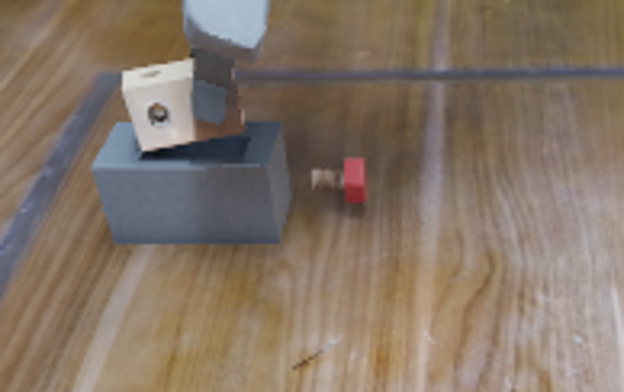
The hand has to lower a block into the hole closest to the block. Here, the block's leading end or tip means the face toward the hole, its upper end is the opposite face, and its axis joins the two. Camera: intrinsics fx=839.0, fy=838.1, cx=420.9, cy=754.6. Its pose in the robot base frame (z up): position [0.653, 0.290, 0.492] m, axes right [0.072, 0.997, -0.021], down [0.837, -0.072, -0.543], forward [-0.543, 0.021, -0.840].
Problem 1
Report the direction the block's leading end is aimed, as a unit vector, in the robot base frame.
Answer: [0.05, 0.08, -1.00]
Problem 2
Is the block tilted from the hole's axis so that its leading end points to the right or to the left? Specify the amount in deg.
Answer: 3.9 deg right
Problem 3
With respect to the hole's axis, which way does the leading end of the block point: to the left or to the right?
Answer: Right
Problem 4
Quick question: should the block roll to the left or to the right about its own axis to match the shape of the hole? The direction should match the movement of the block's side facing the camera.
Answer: Left
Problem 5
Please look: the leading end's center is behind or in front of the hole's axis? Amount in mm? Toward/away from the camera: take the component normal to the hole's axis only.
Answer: Hard to tell from this view: somewhere between 15.0 mm in front and 4.0 mm behind. I'd look again from closer, or from another side.
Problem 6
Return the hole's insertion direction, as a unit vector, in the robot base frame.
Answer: [0.00, 0.00, -1.00]
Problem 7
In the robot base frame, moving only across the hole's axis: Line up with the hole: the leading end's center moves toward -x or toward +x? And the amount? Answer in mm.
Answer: Hard to tell from this view: somewhere between 15.0 mm -x and 3.0 mm +x. I'd look again from closer, or from another side.
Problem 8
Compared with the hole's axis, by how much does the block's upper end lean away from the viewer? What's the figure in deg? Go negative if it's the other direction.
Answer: 3.5
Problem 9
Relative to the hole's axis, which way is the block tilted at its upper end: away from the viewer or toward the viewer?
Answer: Away
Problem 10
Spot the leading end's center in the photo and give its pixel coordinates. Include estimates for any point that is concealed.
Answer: [193, 133]
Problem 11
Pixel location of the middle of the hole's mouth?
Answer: [195, 147]
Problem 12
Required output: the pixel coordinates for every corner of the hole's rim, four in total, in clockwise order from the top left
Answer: [150, 137], [250, 136], [242, 159], [138, 159]
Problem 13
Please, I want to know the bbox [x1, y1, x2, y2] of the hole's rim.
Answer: [138, 136, 250, 159]
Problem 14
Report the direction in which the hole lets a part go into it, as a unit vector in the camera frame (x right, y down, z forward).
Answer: [0.02, 0.54, 0.84]
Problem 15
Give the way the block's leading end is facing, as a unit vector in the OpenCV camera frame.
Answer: [0.10, 0.58, 0.81]
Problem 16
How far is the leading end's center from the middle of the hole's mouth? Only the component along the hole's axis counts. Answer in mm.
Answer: 8.2 mm
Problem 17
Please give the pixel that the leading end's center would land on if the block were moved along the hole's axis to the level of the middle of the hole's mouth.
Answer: [196, 149]
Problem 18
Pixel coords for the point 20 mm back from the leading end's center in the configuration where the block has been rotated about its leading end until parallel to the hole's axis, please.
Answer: [184, 92]
